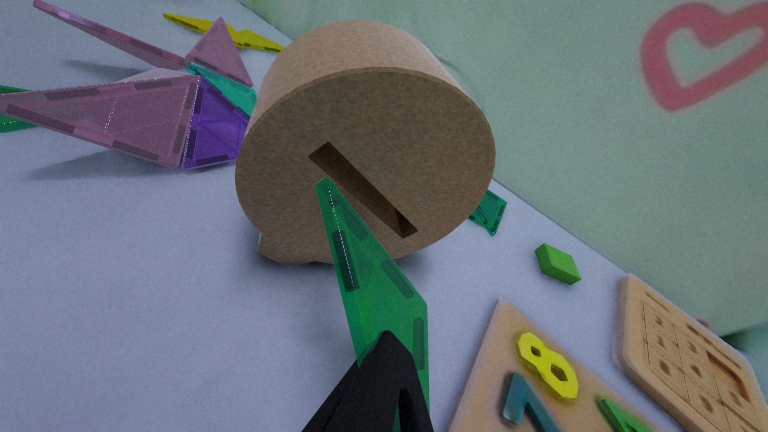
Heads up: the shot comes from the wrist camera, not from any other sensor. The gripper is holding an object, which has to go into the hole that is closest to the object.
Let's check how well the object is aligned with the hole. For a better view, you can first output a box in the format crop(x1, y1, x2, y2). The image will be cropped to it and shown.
crop(210, 50, 580, 420)
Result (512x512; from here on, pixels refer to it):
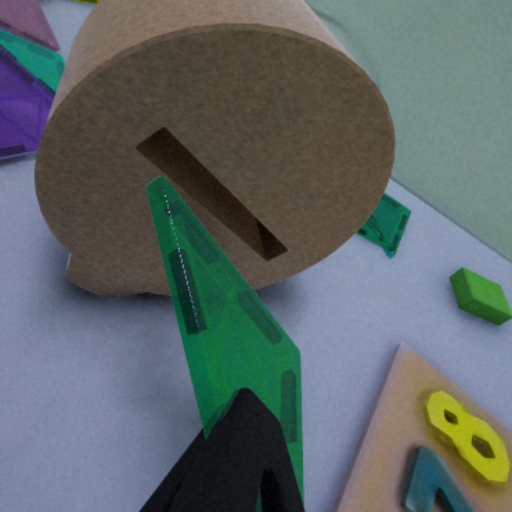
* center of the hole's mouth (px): (227, 209)
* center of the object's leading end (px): (232, 275)
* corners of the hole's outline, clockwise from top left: (134, 147), (163, 126), (288, 250), (267, 261)
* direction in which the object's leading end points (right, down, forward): [0.13, -0.47, 0.87]
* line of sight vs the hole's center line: 47°
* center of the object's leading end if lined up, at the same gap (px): (241, 275)
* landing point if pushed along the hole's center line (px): (219, 209)
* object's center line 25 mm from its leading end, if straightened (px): (247, 358)
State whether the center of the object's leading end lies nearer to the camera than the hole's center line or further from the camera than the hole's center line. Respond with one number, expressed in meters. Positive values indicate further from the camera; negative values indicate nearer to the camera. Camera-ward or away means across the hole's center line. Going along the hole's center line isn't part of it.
-0.0008
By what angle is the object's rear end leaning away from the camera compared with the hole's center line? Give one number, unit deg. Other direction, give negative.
-24
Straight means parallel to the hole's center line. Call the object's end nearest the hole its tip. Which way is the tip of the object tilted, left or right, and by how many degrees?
Right, 15 degrees
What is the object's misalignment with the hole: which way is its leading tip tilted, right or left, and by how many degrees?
Right, 15 degrees
